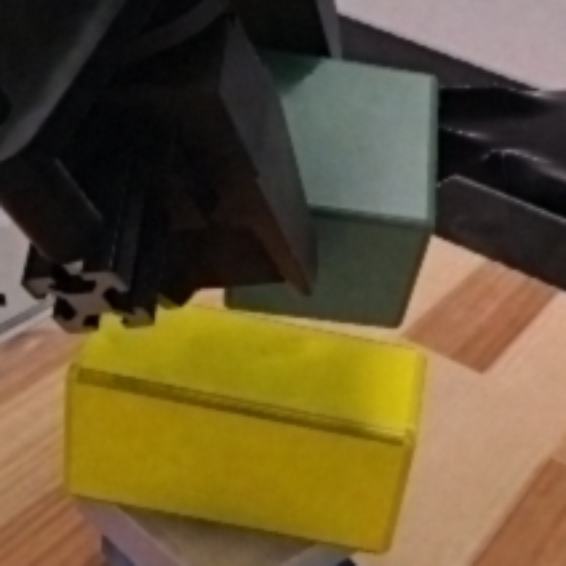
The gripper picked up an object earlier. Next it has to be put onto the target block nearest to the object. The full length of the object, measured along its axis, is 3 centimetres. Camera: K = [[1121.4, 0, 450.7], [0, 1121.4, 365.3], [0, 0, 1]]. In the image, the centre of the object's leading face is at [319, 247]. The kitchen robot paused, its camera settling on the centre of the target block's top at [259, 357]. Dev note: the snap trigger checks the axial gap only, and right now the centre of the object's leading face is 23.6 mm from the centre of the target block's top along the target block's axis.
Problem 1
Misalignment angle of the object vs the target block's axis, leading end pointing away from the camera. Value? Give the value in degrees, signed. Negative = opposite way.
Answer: +25.4
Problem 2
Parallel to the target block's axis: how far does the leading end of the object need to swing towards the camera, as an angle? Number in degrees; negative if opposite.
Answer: +25.4
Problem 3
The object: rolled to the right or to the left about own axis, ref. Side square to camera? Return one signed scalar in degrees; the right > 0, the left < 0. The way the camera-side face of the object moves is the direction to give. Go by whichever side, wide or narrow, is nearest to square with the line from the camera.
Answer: +4.7
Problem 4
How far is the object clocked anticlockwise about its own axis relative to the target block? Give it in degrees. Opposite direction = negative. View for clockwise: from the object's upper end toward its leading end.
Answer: +7.8
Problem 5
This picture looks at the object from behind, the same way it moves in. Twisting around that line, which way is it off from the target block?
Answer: Counterclockwise.
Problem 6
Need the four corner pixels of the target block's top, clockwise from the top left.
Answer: [115, 283], [428, 347], [417, 438], [64, 368]
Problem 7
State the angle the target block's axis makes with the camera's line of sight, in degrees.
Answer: 54.5°
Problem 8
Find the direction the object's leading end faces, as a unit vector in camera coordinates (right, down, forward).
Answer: [-0.21, 0.48, 0.85]
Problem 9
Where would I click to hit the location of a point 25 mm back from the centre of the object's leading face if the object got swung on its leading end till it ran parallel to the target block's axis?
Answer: [341, 109]
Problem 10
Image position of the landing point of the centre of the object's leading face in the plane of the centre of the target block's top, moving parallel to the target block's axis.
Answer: [300, 361]
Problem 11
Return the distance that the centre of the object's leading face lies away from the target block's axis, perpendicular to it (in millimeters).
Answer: 7.4 mm
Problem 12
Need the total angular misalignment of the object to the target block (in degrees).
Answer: 25.4°
